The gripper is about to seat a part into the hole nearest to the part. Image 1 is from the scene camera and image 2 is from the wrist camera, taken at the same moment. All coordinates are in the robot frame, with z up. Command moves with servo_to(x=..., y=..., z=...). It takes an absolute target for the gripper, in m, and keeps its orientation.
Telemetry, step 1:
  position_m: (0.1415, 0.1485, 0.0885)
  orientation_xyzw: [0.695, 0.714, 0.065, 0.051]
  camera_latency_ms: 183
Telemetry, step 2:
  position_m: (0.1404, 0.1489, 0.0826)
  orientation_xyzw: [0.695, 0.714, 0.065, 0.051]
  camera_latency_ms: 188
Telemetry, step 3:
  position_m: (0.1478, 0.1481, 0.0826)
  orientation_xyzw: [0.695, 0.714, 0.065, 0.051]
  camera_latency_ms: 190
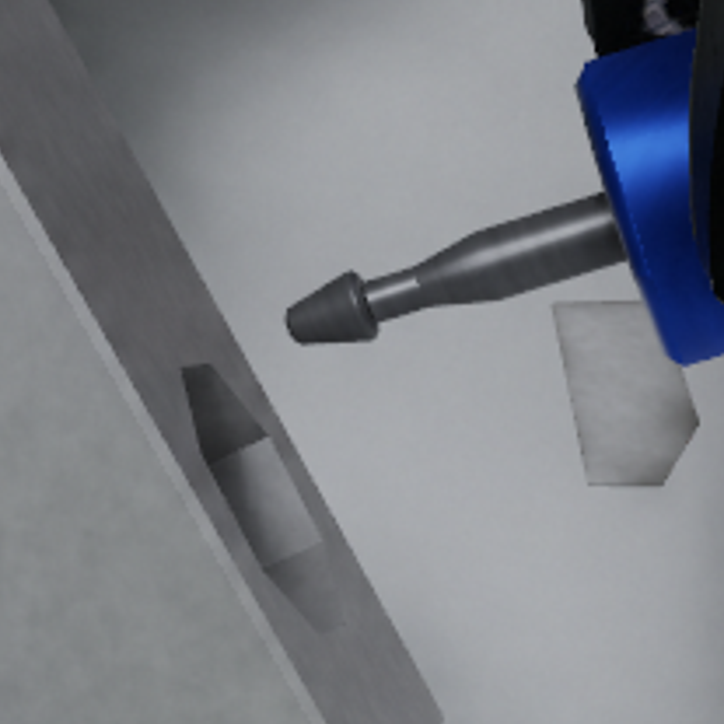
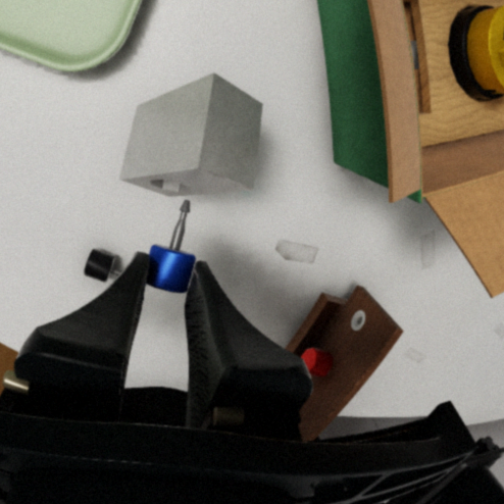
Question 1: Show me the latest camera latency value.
190 ms
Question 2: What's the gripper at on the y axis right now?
0.1481
